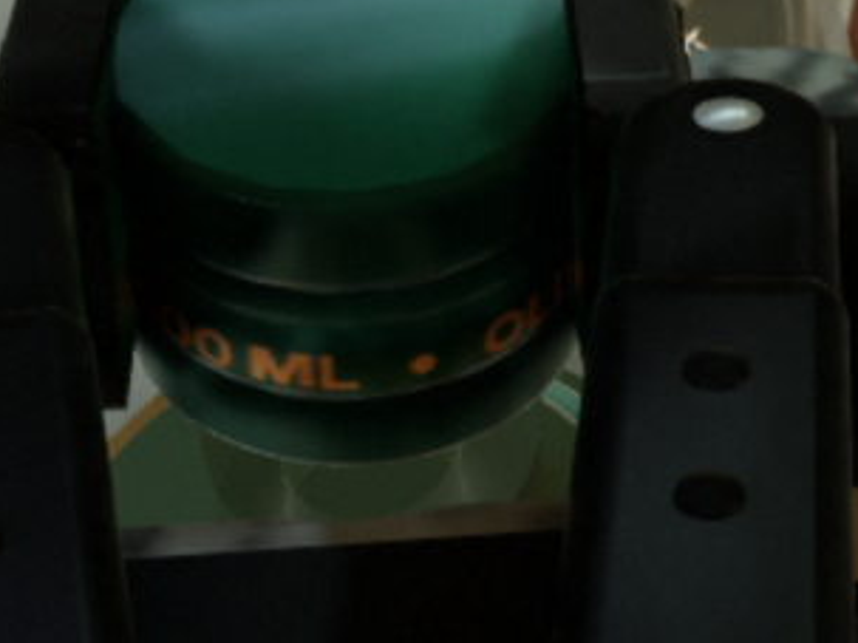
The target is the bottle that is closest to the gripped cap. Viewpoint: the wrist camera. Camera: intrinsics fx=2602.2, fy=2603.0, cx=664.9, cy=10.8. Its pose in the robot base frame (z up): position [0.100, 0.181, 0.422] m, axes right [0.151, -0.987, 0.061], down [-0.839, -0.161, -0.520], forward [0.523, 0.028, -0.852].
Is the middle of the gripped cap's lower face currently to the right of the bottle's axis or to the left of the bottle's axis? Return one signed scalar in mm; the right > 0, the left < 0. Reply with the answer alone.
0
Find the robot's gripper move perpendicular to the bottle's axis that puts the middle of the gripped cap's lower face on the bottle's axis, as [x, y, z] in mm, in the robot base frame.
[0.1, -0.1, 0.0]
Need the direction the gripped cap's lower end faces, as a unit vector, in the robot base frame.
[-0.35, -0.08, -0.93]
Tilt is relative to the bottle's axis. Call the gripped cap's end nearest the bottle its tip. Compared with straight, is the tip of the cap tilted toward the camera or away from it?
The tip is tilted 20.8° toward the camera.
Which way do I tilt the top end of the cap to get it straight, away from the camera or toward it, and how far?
Toward the camera, 20.8 degrees
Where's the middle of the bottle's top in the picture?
(371, 410)
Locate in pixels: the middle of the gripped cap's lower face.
(360, 304)
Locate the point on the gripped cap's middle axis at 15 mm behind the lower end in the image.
(352, 135)
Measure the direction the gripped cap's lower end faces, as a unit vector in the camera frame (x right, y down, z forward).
[-0.03, 0.79, 0.61]
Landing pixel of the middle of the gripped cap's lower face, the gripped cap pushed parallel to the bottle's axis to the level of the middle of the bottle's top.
(370, 411)
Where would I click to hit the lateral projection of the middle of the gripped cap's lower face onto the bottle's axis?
(362, 302)
